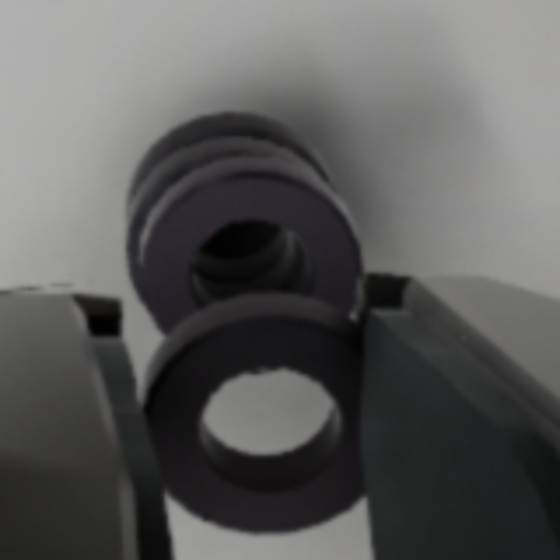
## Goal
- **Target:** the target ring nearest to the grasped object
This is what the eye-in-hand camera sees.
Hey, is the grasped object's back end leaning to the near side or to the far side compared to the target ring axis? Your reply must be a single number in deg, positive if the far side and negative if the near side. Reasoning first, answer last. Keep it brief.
If it were straight, the grasped object would be seen about 28° from end-on
It's seen about 33° from end-on
Its back end leans 33 - 28 = 5° to the far side, so its leading end points to the near side
Final answer: 5

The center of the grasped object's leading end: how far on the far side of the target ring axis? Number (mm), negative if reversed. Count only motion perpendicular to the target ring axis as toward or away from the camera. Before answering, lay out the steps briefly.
Leading end at [265, 398], target ring at [252, 276]
Gap along the axis ≈ 15.5 mm
Pushed straight on, it lands at [236, 225]
Its miss has a component of 53.6 px to the near side
Scale that way ≈ 21.58 px/mm
Offset = 53.6 / 21.58 = 2.5 mm
Final answer: -2.5

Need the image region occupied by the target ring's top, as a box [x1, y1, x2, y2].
[141, 173, 364, 377]

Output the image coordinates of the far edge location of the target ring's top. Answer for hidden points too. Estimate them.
[269, 377]

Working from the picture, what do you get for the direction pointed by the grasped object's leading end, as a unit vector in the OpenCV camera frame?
[0.01, -0.37, 0.93]
